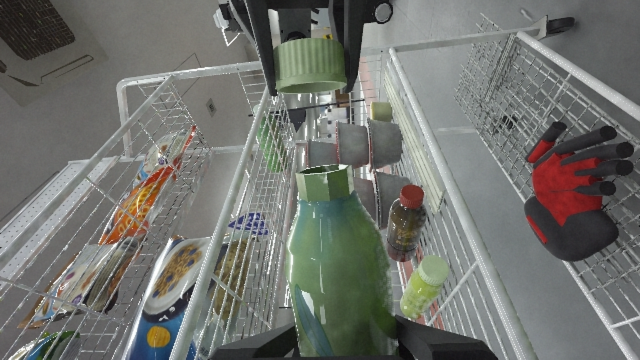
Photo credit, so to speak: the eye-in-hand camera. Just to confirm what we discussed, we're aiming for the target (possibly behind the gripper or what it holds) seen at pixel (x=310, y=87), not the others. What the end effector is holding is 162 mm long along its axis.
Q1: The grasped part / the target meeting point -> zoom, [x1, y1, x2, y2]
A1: [140, 0, 490, 350]
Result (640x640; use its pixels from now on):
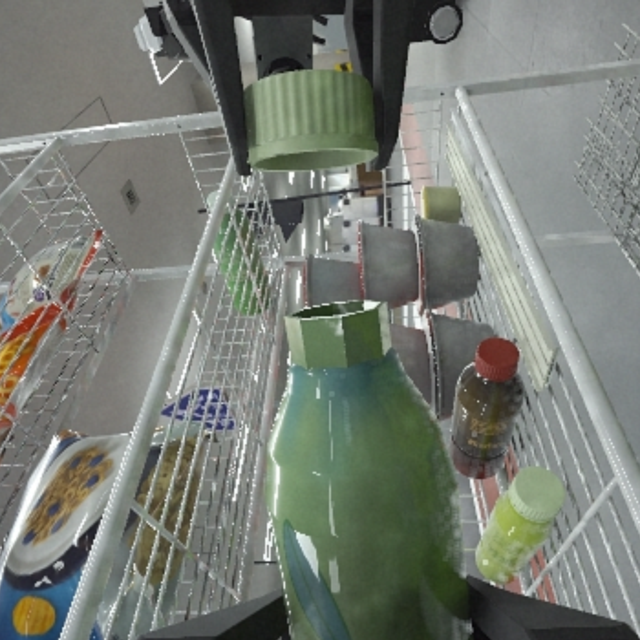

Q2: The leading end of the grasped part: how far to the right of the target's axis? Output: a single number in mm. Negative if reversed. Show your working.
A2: Leading end at [335, 308], target at [312, 160]
Gap along the axis ≈ 36.9 mm
Pushed straight in, it lands at [322, 160]
Its miss has a component of 10.0 px to the right
Scale that way ≈ 4.09 px/mm
Offset = 10.0 / 4.09 = 2.4 mm
Answer: +2.4
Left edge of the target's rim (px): [254, 166]
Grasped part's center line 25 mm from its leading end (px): [348, 399]
